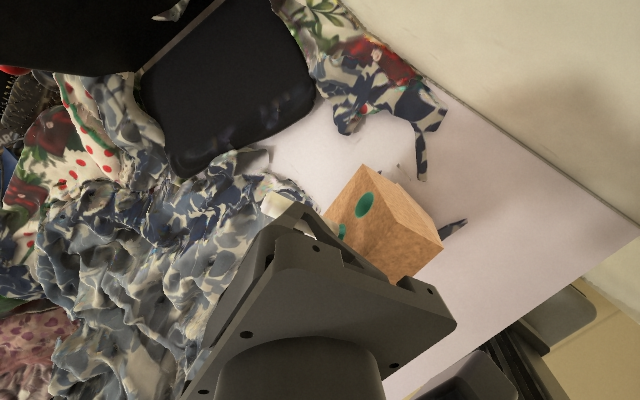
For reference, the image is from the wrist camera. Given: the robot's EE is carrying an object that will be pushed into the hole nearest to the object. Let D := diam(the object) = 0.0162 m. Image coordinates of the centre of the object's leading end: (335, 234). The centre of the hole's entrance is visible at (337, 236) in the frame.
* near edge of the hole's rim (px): (342, 238)
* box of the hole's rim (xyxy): [330, 224, 345, 248]
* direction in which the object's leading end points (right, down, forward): [0.86, 0.44, 0.26]
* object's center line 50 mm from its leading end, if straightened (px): (275, 205)
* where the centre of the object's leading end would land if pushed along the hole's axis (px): (338, 236)
